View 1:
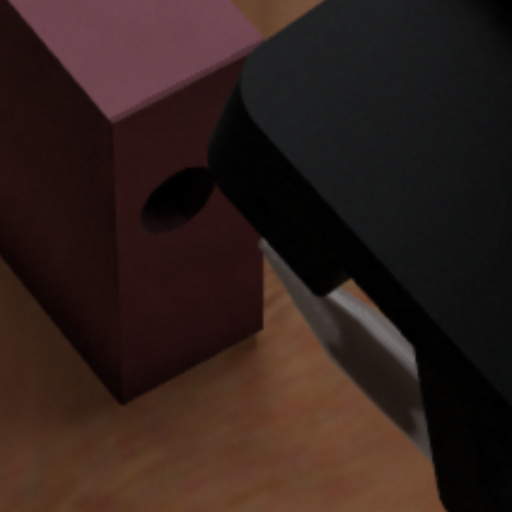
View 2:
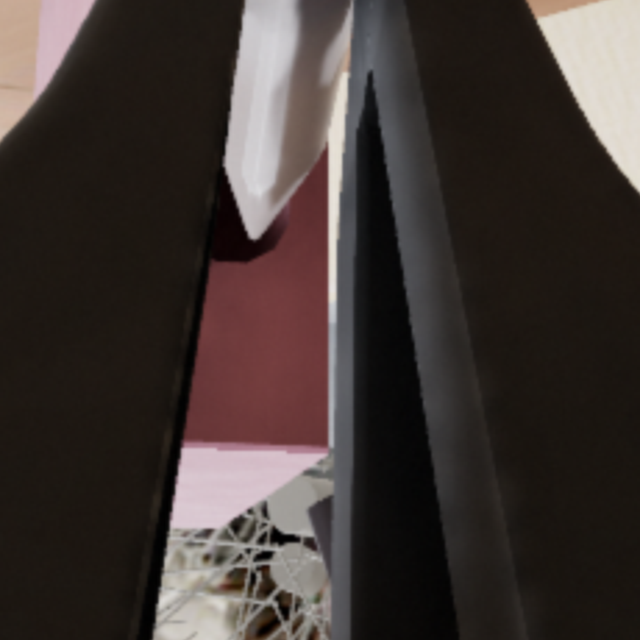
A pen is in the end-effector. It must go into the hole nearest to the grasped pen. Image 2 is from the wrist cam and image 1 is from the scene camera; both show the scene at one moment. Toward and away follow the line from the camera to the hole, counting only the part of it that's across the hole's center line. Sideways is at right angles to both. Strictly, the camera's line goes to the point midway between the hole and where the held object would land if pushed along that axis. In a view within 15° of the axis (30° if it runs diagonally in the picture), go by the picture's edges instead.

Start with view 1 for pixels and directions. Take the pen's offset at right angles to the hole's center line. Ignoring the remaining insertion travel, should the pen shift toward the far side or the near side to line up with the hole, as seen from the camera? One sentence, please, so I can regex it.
It should shift toward the far side.
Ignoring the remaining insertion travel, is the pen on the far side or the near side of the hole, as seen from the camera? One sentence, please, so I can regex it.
It is on the near side.
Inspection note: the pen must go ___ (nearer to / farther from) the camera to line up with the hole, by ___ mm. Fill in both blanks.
Farther from, 5.9 mm
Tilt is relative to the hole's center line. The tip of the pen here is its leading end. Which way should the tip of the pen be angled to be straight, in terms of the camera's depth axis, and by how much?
Away from the camera, 13°
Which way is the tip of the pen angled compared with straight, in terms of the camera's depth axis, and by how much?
Toward the camera, 13°
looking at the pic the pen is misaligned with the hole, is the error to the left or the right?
to the right
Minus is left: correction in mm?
-4.3 mm
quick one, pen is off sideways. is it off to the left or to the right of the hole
to the right
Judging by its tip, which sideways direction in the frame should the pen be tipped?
Right
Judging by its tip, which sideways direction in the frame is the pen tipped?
Left
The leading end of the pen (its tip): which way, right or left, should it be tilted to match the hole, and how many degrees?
Right, 4°
